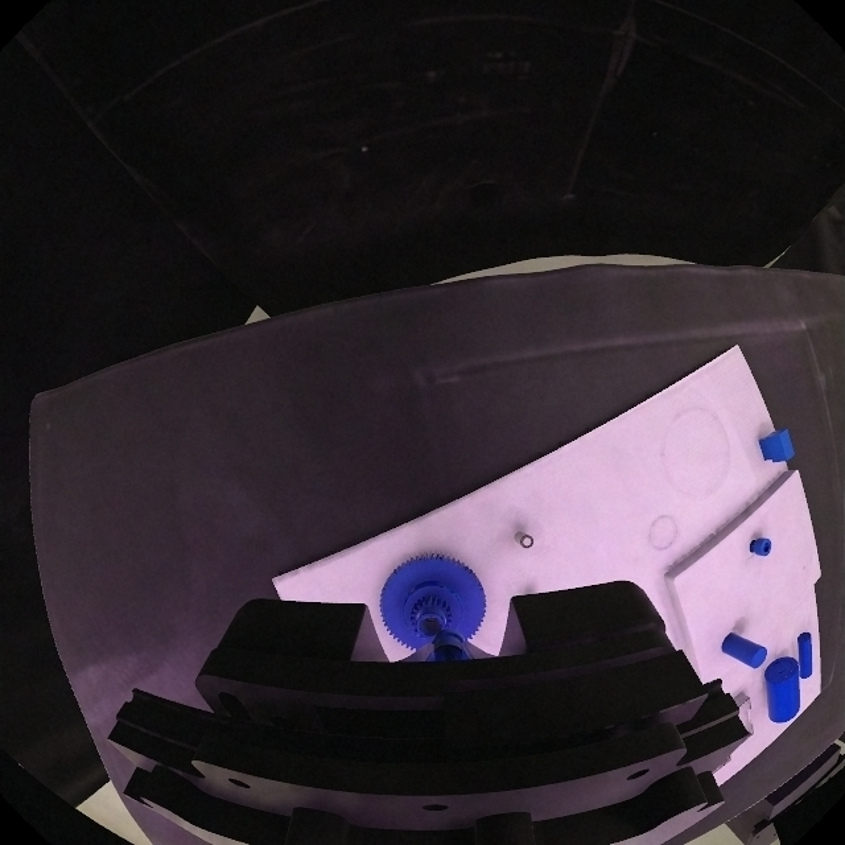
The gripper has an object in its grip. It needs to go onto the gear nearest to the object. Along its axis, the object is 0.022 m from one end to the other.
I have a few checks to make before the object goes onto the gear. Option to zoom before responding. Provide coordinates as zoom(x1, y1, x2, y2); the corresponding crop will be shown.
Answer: zoom(380, 560, 520, 700)
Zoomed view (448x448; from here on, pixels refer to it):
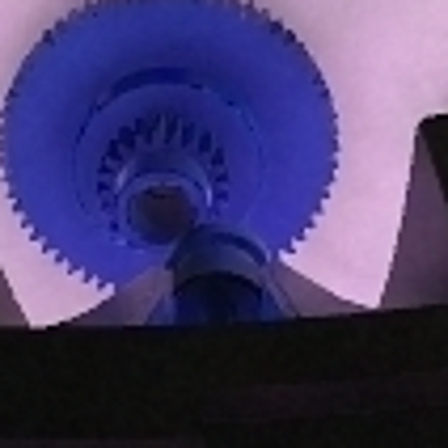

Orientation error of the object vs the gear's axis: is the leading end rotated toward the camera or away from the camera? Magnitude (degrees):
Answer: 3° toward

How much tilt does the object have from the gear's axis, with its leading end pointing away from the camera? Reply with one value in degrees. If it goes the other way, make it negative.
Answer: -3

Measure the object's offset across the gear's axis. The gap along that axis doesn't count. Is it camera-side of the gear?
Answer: Yes.

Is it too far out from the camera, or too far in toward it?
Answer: Too far in toward the camera, 1.8 mm.
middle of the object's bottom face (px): [217, 266]
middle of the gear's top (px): [161, 213]
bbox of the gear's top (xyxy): [112, 169, 210, 256]
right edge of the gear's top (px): [210, 213]
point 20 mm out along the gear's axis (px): [158, 261]
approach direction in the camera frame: [0.04, 0.16, 0.99]
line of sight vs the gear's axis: 21°
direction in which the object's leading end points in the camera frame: [0.06, 0.10, 0.99]
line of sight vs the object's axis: 27°
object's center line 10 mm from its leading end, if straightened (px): [219, 295]
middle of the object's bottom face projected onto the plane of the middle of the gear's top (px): [213, 202]
